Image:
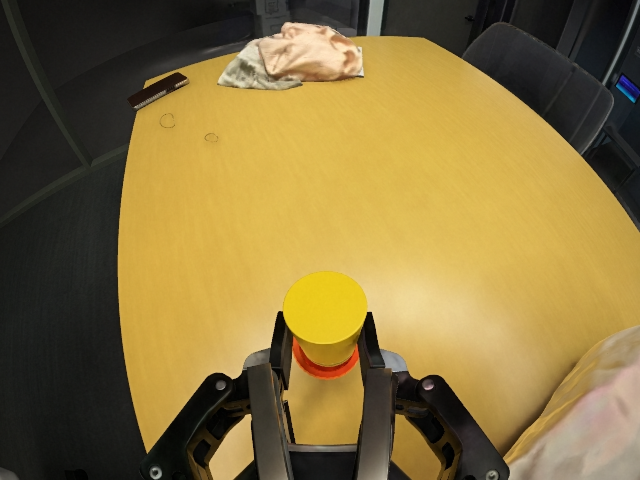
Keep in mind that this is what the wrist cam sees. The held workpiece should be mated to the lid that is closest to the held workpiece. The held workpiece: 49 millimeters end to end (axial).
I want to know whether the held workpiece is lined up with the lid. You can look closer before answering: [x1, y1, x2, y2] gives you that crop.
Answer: [290, 280, 400, 390]
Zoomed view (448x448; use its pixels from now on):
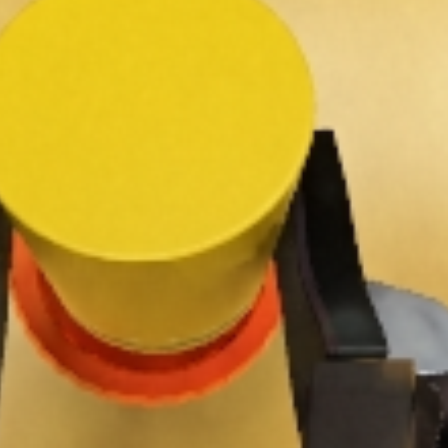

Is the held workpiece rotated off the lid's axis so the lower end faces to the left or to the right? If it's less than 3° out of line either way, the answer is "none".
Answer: right

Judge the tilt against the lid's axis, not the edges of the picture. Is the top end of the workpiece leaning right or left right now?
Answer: Left

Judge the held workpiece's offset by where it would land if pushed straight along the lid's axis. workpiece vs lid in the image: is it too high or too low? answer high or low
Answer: low

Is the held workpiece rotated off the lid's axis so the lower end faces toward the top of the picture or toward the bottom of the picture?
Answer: down
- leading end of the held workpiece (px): [159, 251]
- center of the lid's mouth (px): [151, 260]
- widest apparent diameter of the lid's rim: 228 px
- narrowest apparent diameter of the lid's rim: 215 px
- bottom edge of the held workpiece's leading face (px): [159, 355]
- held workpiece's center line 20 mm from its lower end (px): [153, 199]
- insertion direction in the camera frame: [-0.01, 0.53, 0.85]
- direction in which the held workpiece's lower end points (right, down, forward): [0.07, 0.68, 0.73]
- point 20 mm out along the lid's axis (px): [156, 236]

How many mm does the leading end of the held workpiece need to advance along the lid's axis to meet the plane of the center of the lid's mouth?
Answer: Can't tell exactly when looking along the axis: about 13 to 33 mm. A side view would help.
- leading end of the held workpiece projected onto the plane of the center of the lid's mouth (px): [155, 268]
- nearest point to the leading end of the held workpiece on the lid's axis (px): [155, 242]
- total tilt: 12°
